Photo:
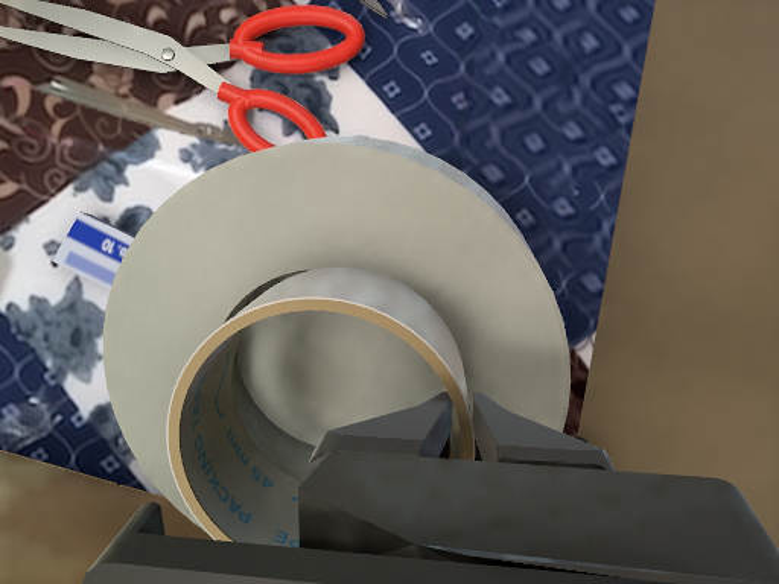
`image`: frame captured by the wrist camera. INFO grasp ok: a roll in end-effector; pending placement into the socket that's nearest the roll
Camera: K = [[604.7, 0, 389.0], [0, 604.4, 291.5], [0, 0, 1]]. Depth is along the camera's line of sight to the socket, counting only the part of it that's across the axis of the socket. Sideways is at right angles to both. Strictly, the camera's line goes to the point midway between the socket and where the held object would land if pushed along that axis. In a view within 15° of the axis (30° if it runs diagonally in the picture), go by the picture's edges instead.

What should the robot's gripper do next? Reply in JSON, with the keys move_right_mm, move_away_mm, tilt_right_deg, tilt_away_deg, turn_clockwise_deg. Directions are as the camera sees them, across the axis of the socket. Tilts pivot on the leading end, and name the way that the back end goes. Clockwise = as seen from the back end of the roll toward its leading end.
{"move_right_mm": -4.7, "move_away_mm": 4.6, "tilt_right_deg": 0, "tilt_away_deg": 5, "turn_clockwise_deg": 0}
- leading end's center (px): (342, 388)
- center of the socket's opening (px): (328, 385)
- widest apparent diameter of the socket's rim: 241 px
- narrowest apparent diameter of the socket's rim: 216 px
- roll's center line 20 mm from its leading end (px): (333, 411)
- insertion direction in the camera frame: [0.10, -0.29, 0.95]
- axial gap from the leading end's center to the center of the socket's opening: 6.4 mm
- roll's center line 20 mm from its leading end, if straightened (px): (330, 416)
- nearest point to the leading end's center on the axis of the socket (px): (324, 393)
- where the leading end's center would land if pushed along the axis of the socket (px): (345, 379)
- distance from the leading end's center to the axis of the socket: 6.6 mm
